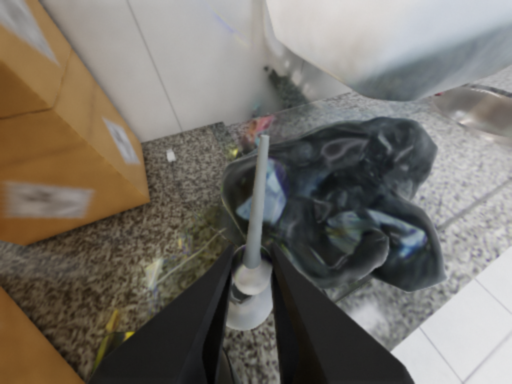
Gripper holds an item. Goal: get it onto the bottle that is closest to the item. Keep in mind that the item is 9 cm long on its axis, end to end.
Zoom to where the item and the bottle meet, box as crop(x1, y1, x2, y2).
crop(180, 190, 300, 310)
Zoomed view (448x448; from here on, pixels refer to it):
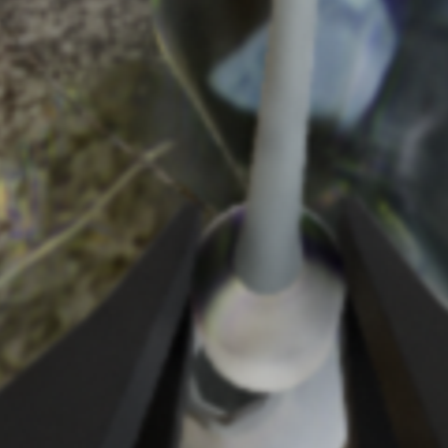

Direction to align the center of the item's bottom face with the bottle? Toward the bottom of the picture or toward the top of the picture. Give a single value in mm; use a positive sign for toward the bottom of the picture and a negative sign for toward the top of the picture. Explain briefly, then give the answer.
Leading end at (267, 312), bottle at (226, 363)
Gap along the axis ≈ 12.4 mm
Pushed straight on, it lands at (268, 320)
Its miss has a component of 42.9 px toward the top of the picture
Scale that way ≈ 5.85 px/mm
Offset = 42.9 / 5.85 = 7.3 mm
=> 7.3

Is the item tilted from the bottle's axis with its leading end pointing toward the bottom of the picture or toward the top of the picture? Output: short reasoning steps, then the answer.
Leading end at (267, 312)
50 mm back along its center line: (268, 171)
If it were straight, that would be at (264, 254)
The difference has a component of 85.9 px toward the top of the picture
At about 8.67 px/mm, that's 85.9 / 8.67 = 9.9 mm
Its tail end leans asin(9.9 / 50) = 11° that way, so its leading end points toward the bottom of the picture
=> down

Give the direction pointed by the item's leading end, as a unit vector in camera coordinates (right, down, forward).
[-0.02, 0.70, 0.72]

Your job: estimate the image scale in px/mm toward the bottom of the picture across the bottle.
6.1

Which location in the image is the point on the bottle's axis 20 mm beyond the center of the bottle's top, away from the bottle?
(219, 355)
